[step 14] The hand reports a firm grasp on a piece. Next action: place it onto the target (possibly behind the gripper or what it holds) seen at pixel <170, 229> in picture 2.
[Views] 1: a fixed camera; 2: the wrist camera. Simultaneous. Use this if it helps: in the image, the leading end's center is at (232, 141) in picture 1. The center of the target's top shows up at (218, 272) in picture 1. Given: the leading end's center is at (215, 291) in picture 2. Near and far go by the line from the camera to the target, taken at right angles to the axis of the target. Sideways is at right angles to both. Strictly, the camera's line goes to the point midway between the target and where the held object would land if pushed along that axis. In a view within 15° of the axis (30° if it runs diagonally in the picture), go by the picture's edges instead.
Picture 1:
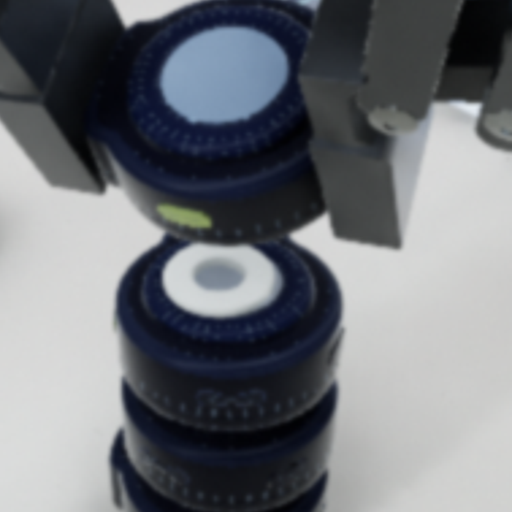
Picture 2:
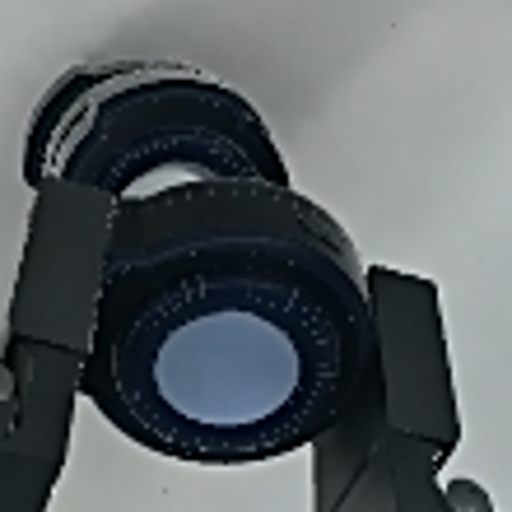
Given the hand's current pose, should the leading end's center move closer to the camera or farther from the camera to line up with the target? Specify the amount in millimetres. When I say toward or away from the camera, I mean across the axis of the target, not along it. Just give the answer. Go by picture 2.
2.1 mm closer
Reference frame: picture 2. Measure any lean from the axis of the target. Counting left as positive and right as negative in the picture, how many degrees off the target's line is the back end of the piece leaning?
16°
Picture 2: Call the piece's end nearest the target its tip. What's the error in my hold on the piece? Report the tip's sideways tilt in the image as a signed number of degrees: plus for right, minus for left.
16°
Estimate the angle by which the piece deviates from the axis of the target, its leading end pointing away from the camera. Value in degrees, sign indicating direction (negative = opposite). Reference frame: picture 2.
-14
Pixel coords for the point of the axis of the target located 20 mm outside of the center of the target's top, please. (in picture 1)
(216, 138)
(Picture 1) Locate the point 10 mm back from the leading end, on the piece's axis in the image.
(218, 85)
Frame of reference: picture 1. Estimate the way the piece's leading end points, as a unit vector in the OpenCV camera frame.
[0.22, 0.62, 0.75]
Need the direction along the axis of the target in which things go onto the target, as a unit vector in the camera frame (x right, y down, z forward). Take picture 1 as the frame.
[0.06, 0.85, 0.52]
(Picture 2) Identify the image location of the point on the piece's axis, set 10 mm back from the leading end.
(217, 354)
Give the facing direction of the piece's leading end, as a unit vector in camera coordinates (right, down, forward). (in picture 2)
[-0.03, -0.47, 0.88]
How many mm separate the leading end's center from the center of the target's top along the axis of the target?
20.4 mm
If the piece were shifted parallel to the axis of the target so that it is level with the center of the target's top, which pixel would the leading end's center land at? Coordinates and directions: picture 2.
(187, 239)
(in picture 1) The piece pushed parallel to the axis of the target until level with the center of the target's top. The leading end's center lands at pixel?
(234, 279)
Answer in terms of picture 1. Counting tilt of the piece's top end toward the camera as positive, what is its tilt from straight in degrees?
19°
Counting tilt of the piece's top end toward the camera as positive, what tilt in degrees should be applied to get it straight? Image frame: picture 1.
-19°
